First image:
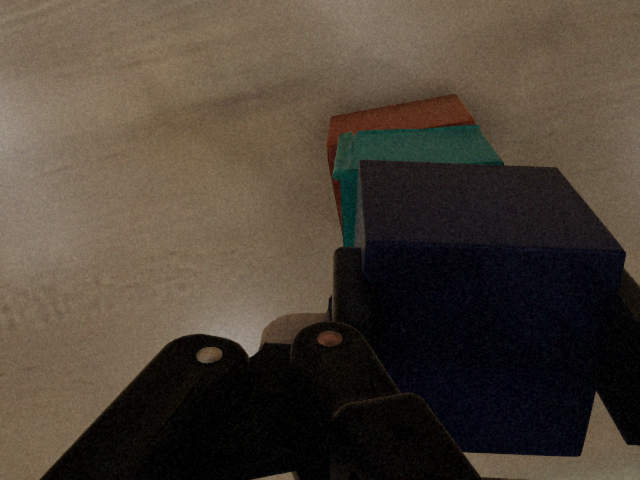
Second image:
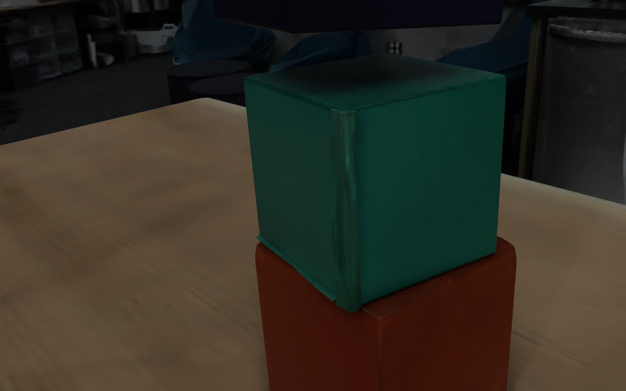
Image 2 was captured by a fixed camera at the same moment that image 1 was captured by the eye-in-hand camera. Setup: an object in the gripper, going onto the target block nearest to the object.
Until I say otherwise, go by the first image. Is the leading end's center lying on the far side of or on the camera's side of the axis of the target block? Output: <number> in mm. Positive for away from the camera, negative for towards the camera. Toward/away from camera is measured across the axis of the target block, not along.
-0.1

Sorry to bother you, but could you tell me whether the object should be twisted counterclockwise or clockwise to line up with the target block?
Counterclockwise

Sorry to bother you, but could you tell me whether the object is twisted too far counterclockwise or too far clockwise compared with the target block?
Clockwise

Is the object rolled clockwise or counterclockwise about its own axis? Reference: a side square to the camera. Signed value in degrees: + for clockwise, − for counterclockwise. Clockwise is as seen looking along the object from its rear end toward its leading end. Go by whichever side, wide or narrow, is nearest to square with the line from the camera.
21

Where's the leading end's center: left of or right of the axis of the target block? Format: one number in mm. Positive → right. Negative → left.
6.8

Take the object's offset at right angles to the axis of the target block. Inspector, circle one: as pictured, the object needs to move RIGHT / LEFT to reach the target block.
Left

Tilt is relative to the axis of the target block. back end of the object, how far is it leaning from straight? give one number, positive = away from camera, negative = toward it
+4°

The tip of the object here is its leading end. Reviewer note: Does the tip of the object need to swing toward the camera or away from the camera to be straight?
The tip needs to swing 4° away from the camera.
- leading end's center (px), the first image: (448, 252)
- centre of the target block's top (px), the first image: (419, 242)
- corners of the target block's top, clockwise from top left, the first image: (332, 169), (505, 160), (502, 312), (341, 318)
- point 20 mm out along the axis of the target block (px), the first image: (425, 270)
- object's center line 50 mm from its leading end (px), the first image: (479, 358)
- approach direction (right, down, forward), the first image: [0.05, -0.35, 0.94]
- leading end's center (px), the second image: (346, 21)
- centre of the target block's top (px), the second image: (369, 75)
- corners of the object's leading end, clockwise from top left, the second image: (212, 18), (382, 13), (502, 24), (289, 34)
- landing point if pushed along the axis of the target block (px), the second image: (347, 73)
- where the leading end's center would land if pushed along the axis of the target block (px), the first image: (443, 236)

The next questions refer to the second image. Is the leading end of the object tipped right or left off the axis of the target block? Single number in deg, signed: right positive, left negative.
-3

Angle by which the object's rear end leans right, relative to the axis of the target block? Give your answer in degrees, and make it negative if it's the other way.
3
